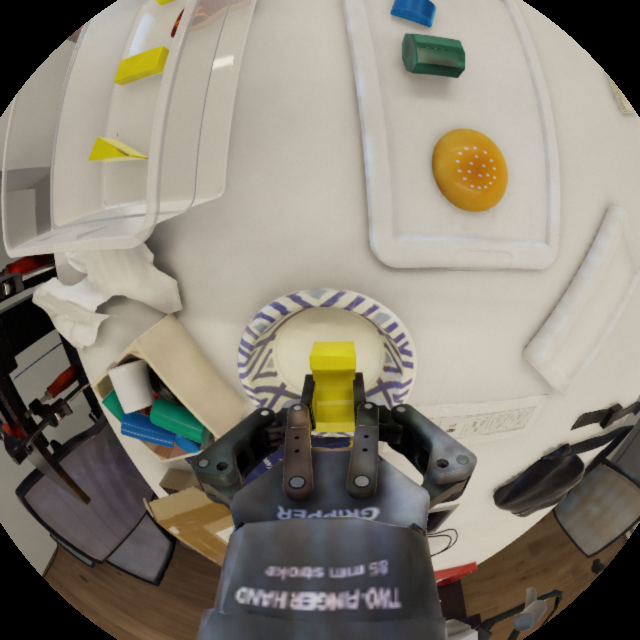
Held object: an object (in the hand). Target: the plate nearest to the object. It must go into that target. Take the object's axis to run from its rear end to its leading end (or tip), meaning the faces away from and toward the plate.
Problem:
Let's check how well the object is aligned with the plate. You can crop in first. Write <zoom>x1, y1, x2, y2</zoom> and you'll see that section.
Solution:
<zoom>120, 200, 430, 510</zoom>
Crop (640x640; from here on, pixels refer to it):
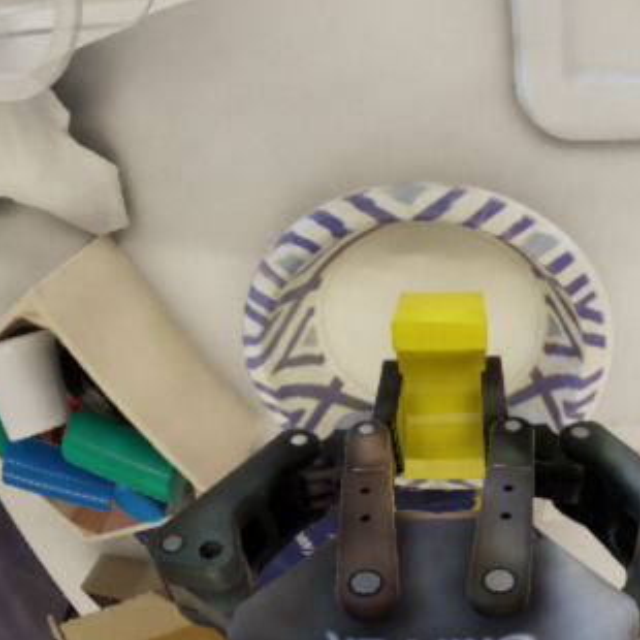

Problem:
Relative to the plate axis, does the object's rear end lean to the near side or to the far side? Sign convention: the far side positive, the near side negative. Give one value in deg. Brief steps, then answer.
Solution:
Leading end at (444, 368)
20 mm back along its center line: (442, 394)
If it were straight, that would be at (443, 403)
The difference has a component of 8.2 px to the near side
At about 2.27 px/mm, that's 8.2 / 2.27 = 3.6 mm
Its rear end leans asin(3.6 / 20) = 10° that way, so its leading end points to the far side
=> -10

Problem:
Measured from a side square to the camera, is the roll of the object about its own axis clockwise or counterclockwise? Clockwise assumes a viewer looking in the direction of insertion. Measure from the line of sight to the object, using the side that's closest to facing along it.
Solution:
Counterclockwise

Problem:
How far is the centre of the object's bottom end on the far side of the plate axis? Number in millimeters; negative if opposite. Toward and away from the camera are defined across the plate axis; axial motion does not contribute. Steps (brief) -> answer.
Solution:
Leading end at (444, 368), plate at (425, 373)
Gap along the axis ≈ 10.5 mm
Pushed straight in, it lands at (444, 352)
Its miss has a component of 21.9 px to the near side
Scale that way ≈ 2.07 px/mm
Offset = 21.9 / 2.07 = 10.6 mm
=> -10.6
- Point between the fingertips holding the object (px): (443, 385)
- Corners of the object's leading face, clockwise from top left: (400, 292), (483, 290), (483, 435), (409, 435)
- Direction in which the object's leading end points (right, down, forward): [0.08, -0.23, 0.97]
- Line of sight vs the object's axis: 26°
